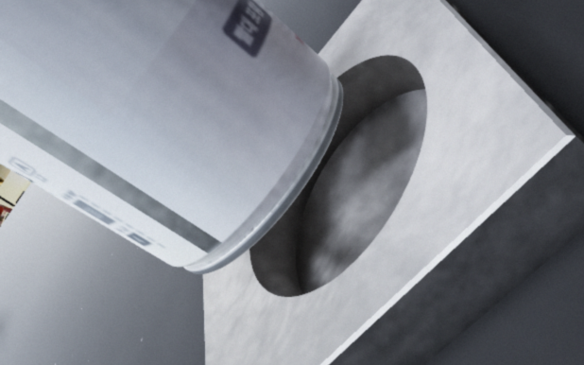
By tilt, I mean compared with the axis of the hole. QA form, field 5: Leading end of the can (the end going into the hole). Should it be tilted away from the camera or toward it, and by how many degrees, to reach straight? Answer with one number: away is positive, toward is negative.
4.9°

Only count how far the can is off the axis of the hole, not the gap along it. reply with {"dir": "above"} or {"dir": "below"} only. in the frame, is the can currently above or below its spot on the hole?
{"dir": "below"}

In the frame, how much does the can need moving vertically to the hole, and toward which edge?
8.2 mm, toward the top edge

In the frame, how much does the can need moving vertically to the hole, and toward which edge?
8.2 mm, toward the top edge

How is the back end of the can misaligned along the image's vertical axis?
Tilted up

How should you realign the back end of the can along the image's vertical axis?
Tilt it down

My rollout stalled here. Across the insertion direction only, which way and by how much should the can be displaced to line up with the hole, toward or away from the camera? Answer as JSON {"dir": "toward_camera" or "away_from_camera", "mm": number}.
{"dir": "toward_camera", "mm": 8.3}

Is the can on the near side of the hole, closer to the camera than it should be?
No
